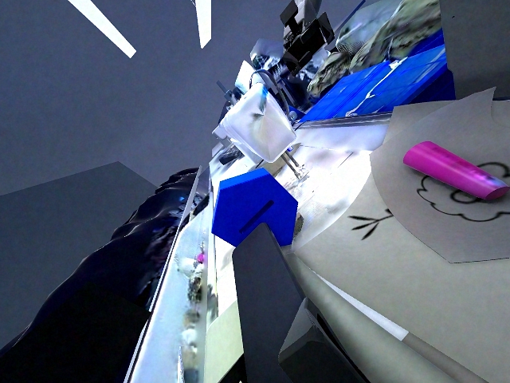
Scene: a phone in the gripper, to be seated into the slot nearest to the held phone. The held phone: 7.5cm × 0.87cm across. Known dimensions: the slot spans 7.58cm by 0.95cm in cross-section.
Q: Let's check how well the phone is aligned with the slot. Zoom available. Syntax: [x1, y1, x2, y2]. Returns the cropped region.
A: [140, 103, 420, 383]
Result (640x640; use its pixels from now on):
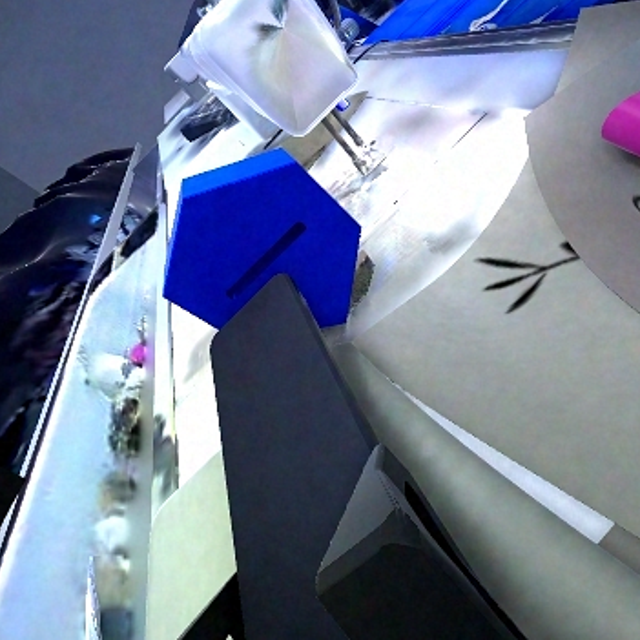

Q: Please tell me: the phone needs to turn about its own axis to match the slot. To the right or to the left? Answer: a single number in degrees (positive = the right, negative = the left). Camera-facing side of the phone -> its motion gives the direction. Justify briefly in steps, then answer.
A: Across its leading end, its midline runs from [216, 337] to [280, 273]
Matched to the slot, that would run from [215, 337] to [281, 274]
So it's rolled about 1° to the left
Answer: 1

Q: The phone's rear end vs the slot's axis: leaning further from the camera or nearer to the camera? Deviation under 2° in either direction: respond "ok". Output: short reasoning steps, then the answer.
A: If it were straight, the phone would be seen about 41° from end-on
It's seen about 42° from end-on
Its rear end leans 42 - 41 = 1° further from the camera, so its leading end points nearer to the camera
Answer: ok

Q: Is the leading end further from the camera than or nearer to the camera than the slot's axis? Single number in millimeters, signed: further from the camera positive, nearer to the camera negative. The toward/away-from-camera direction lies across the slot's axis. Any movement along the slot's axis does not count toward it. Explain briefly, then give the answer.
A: Leading end at [247, 306], slot at [265, 261]
Gap along the axis ≈ 18.7 mm
Pushed straight in, it lands at [243, 289]
Its miss has a component of 18.8 px further from the camera
Scale that way ≈ 1.14 px/mm
Offset = 18.8 / 1.14 = 16.5 mm
Answer: 16.5

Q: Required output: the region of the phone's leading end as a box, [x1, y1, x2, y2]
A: [214, 272, 283, 339]

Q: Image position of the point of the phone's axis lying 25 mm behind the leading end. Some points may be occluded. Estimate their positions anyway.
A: [255, 333]

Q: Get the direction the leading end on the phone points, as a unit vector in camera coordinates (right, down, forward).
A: [-0.23, -0.40, 0.89]
